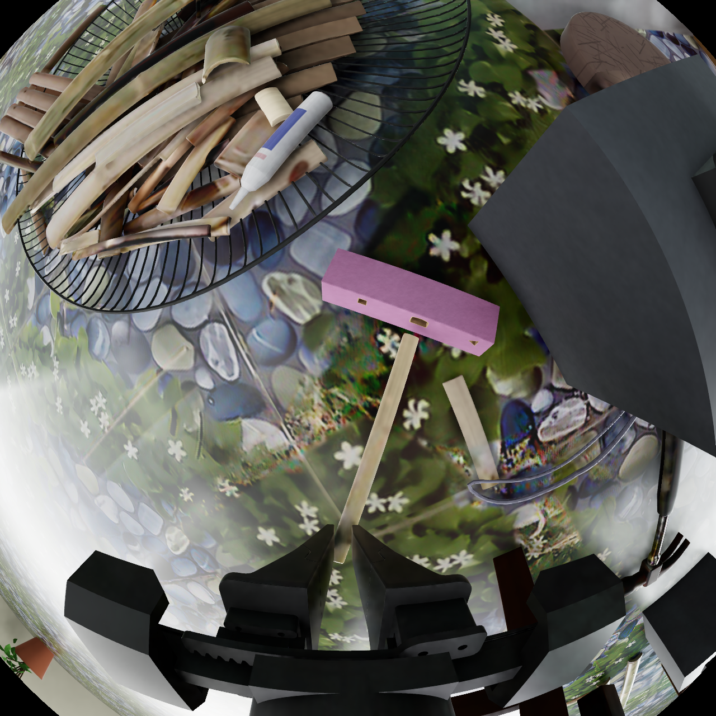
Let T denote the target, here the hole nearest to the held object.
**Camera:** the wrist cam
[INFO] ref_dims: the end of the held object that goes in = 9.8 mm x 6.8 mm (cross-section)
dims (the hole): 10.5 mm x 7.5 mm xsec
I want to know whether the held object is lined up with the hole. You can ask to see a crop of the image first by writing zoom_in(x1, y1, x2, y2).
zoom_in(360, 300, 460, 400)
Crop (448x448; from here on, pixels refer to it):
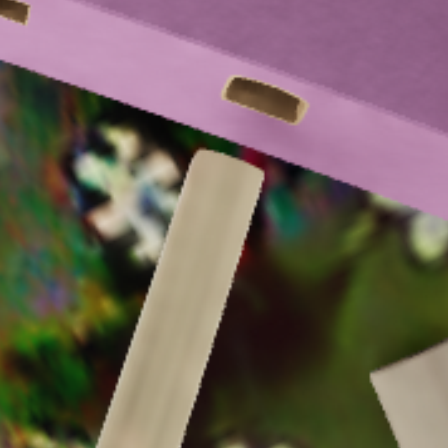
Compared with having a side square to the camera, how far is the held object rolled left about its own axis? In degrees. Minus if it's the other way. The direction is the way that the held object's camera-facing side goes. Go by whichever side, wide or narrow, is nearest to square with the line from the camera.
-6.9
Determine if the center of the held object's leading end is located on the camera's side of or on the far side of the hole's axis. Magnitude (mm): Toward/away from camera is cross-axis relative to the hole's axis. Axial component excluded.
Far side, 6.0 mm
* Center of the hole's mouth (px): (265, 98)
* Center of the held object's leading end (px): (229, 163)
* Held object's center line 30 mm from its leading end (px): (167, 363)
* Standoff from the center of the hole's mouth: 7.9 mm
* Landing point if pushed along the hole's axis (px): (244, 115)
